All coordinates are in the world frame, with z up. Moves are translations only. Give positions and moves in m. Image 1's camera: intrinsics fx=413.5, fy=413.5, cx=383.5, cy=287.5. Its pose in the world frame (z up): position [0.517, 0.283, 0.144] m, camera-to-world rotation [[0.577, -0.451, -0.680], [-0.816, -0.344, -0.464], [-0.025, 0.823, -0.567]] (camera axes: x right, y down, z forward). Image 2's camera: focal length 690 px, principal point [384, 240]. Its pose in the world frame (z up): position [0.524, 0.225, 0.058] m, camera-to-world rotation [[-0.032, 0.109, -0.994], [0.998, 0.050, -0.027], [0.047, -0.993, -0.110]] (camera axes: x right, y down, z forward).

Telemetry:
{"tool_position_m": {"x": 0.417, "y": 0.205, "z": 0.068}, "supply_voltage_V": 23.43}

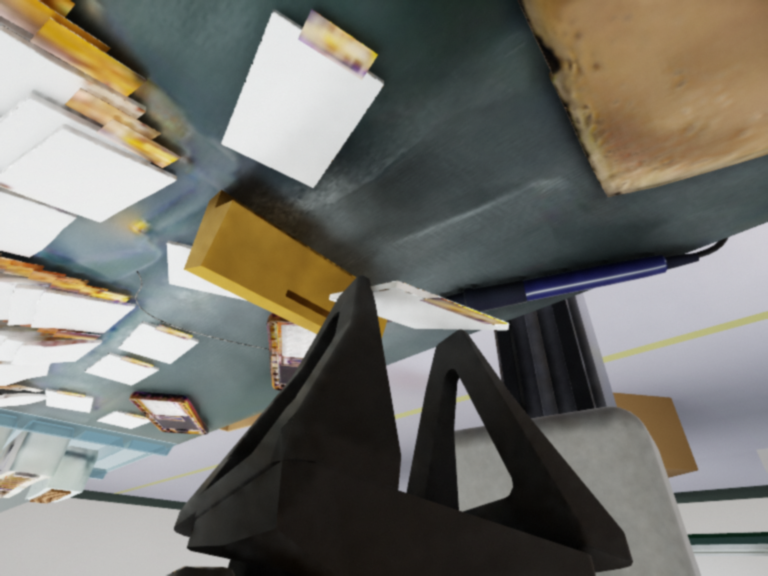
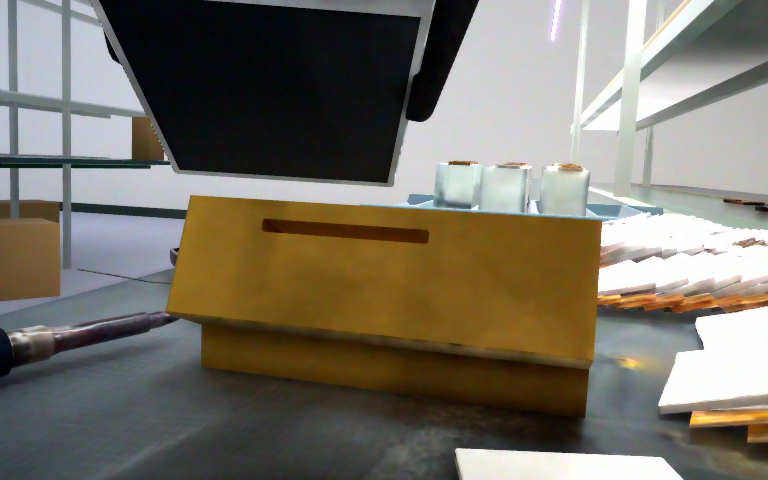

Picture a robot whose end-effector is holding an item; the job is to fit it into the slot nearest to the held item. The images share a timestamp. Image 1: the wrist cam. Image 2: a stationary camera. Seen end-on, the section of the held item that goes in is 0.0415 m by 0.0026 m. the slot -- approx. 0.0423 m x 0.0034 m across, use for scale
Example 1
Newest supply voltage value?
23.43 V

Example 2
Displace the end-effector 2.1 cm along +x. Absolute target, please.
{"x": 0.438, "y": 0.205, "z": 0.068}
